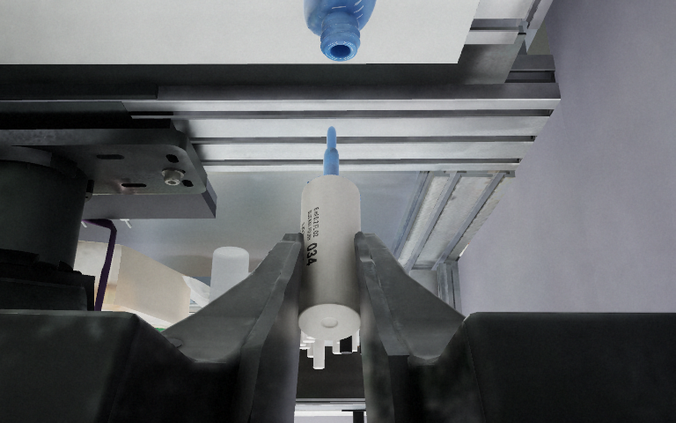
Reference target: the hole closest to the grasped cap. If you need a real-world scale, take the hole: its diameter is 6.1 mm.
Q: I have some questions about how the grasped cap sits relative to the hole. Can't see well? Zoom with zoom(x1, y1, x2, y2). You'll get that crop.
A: zoom(230, 0, 450, 220)
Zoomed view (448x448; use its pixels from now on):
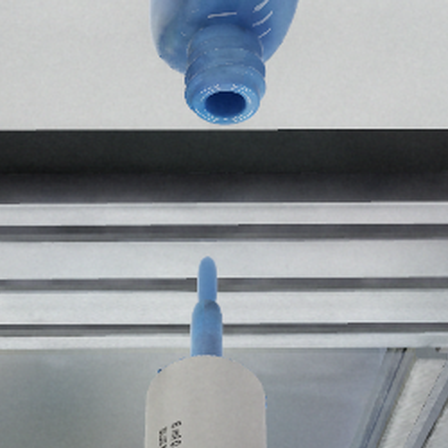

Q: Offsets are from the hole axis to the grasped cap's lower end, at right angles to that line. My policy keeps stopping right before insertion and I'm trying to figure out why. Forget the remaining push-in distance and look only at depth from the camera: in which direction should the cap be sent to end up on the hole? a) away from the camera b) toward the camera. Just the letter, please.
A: b

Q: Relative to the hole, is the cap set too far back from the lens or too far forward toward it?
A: Too far back from the lens, 15 mm.

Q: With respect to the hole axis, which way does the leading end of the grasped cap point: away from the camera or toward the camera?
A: Away

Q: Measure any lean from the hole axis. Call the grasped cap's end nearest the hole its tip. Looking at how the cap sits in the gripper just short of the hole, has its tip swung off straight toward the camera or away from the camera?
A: Its tip has swung 25° away from the camera.

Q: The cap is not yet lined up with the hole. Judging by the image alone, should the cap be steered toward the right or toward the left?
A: Toward the right

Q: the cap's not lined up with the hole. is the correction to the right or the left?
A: to the right

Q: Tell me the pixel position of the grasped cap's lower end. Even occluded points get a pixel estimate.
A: [207, 259]

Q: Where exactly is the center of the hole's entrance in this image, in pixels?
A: [225, 104]

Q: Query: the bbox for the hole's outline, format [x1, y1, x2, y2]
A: [205, 92, 245, 117]

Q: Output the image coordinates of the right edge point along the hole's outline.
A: [245, 104]

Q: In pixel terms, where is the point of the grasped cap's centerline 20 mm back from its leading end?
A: [206, 337]

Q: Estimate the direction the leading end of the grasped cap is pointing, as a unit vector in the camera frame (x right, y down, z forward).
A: [0.00, -0.68, 0.73]

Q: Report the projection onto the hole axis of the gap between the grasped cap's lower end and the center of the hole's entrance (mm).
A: 19
